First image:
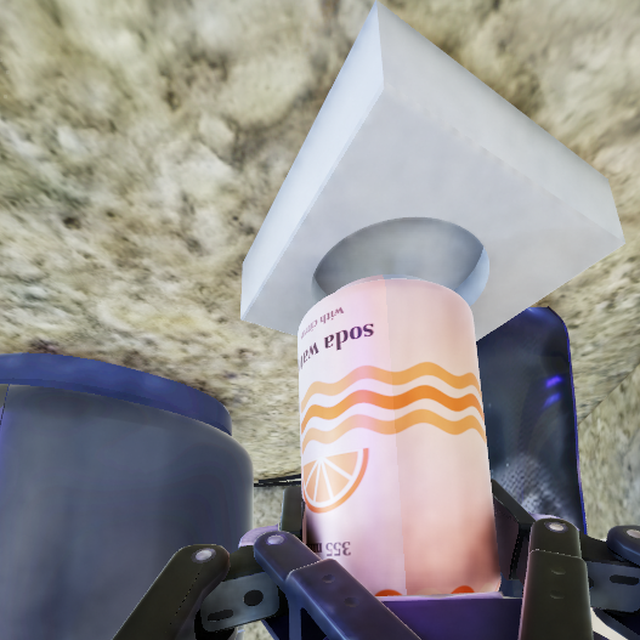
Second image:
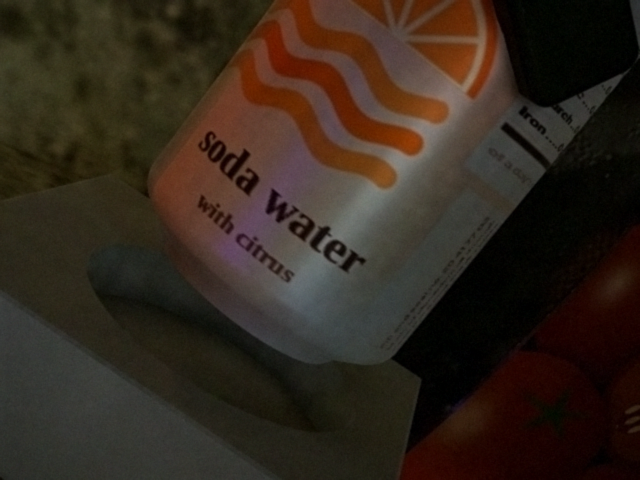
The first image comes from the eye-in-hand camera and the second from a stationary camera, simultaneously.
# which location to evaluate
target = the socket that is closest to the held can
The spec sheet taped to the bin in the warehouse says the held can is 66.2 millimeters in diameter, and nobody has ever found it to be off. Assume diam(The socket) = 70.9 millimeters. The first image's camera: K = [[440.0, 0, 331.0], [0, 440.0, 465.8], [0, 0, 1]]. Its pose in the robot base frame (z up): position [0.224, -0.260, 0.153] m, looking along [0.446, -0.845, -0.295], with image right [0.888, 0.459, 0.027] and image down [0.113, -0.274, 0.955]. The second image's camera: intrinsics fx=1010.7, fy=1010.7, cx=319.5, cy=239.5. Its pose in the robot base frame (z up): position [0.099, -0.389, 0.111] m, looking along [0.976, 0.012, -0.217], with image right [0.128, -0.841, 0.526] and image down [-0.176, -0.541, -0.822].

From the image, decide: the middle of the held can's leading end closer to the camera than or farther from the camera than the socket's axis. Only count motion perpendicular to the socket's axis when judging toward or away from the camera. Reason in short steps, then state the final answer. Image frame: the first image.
The first image: leading end at (381, 309), socket at (397, 289)
The second image: leading end at (245, 296), socket at (226, 332)
Let g be the gap along the axis, d the offset away from the first image's camera, and s the offset to the right in the first image
s ≈ -6.9 mm
In the first image it looks 6.3 mm out along the axis: 0.78 g + 0.62 d + 0.01 s = 6.3
In the second image it looks -0.7 mm across the axis (right is positive): 0.82 d - 0.57 s = -0.7
Solving: g = 12.7 mm, d = -5.6 mm
Answer: Closer

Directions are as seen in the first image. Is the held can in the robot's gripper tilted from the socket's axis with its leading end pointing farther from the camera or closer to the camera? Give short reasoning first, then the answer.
Leading end at (381, 309)
50 mm back along its center line: (390, 433)
If it were straight, that would be at (390, 428)
The difference has a component of 5.9 px farther from the camera
At about 1.0 px/mm, that's 5.9 / 1.0 = 5.9 mm
Its tail end leans asin(5.9 / 50) = 7° that way, so its leading end points closer to the camera
Answer: Closer

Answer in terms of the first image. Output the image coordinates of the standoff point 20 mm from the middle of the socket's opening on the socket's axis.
(401, 331)

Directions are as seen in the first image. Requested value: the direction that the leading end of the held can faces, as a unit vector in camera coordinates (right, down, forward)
[-0.04, -0.98, 0.18]

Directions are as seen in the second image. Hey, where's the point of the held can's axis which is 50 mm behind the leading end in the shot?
(387, 115)

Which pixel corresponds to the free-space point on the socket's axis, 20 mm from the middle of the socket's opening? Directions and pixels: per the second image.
(271, 261)

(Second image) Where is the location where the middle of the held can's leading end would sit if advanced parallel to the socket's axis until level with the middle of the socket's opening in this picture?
(216, 342)

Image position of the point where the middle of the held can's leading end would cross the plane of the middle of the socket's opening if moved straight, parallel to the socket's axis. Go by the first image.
(379, 282)
